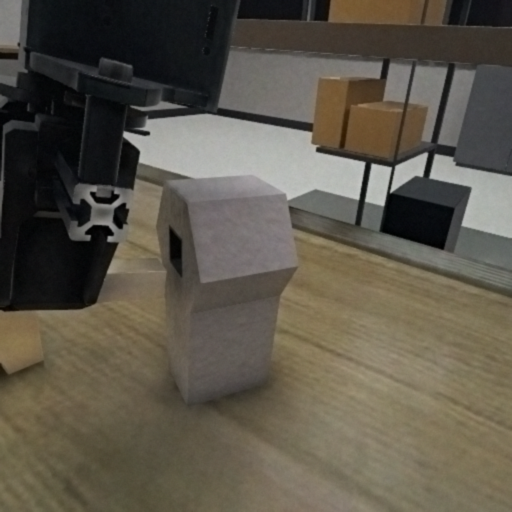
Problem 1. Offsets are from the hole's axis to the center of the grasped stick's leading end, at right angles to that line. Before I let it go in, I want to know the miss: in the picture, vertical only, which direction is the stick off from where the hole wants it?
Down

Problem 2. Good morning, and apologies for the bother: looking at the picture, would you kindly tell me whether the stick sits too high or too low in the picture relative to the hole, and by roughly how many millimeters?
Too low, by 7.8 mm

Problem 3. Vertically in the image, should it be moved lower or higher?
Higher

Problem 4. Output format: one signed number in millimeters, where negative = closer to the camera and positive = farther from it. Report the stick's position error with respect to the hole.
5.6

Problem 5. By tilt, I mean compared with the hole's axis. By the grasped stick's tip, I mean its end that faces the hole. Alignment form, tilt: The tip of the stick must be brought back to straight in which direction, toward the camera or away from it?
The tip must be brought back 5° toward the camera.

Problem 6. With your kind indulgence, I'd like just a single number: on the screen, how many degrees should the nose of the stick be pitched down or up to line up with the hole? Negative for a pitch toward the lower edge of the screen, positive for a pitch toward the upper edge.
+6°

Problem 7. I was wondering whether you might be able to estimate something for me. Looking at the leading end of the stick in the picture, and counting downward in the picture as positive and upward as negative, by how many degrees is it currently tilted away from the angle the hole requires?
+6°

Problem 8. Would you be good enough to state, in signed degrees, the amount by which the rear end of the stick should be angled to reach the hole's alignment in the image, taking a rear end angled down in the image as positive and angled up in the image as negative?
+6°
